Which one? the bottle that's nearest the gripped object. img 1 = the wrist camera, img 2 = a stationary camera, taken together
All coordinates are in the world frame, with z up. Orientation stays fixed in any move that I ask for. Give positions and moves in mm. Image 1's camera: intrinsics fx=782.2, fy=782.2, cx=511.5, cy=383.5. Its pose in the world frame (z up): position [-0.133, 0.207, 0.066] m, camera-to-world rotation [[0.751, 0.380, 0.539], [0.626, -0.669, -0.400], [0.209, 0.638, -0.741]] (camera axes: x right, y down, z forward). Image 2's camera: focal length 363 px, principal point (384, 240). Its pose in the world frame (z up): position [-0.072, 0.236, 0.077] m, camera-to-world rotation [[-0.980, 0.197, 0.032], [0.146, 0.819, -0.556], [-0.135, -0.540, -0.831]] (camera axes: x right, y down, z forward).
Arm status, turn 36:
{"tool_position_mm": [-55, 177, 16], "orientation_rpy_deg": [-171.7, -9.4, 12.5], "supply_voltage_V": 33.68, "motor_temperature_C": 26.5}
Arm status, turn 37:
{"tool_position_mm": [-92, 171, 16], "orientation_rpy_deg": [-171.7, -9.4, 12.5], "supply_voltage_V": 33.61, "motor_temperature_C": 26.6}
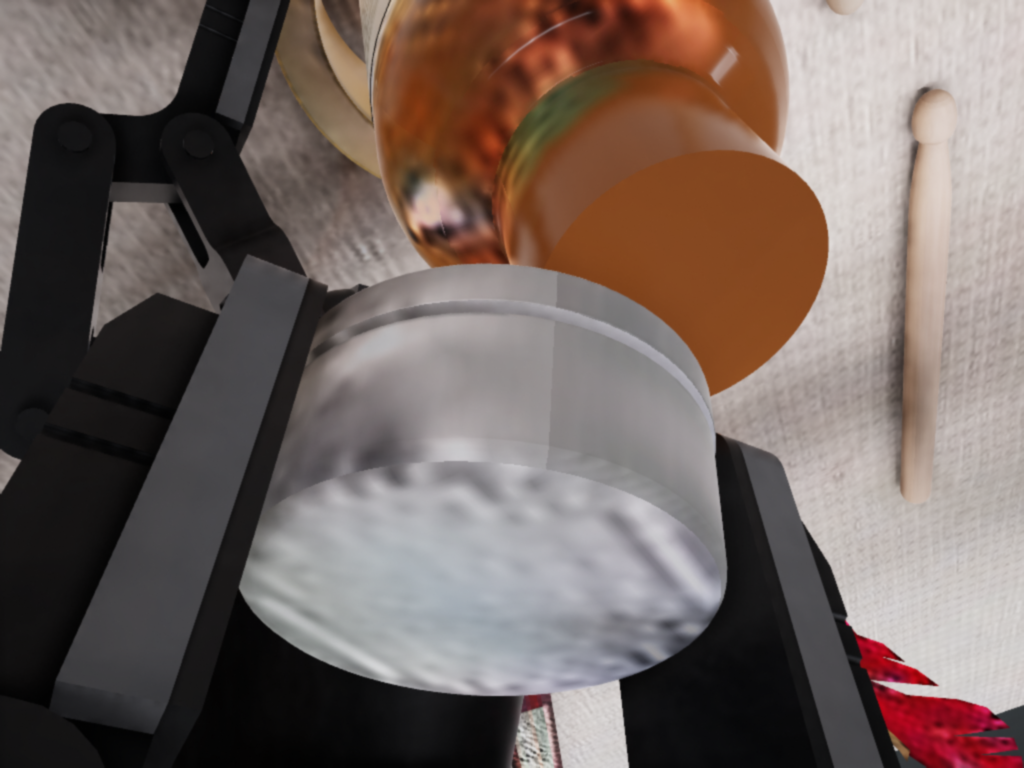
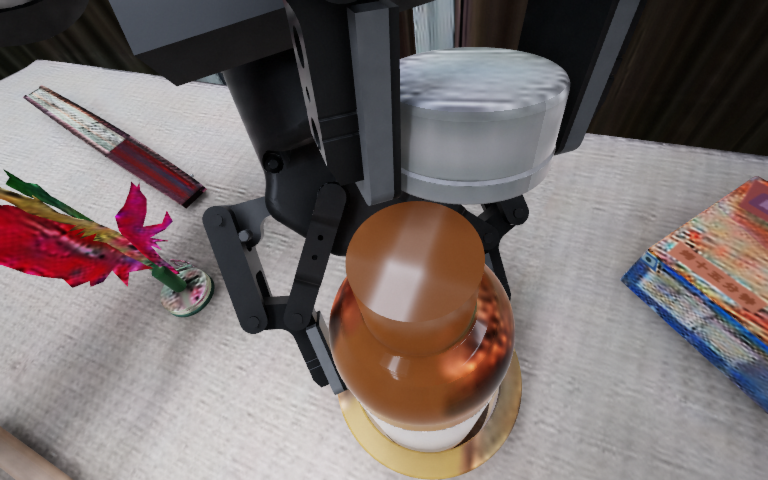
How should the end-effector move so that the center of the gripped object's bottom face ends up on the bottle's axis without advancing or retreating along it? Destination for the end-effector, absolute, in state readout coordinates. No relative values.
[-76, 189, 16]
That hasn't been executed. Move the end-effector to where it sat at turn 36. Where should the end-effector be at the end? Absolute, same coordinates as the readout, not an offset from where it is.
[-55, 177, 16]
